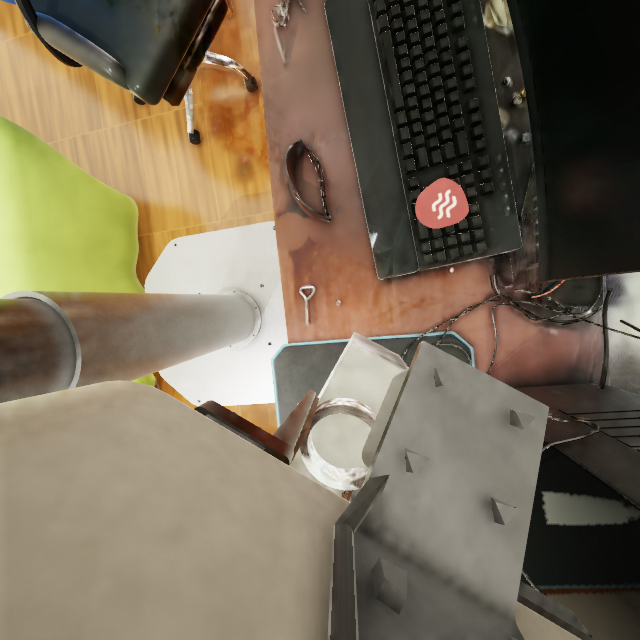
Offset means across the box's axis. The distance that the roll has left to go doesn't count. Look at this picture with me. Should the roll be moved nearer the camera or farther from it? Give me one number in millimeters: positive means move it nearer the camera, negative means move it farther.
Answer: -6.3 mm
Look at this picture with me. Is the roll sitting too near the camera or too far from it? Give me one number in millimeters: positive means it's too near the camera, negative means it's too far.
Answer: +6.3 mm
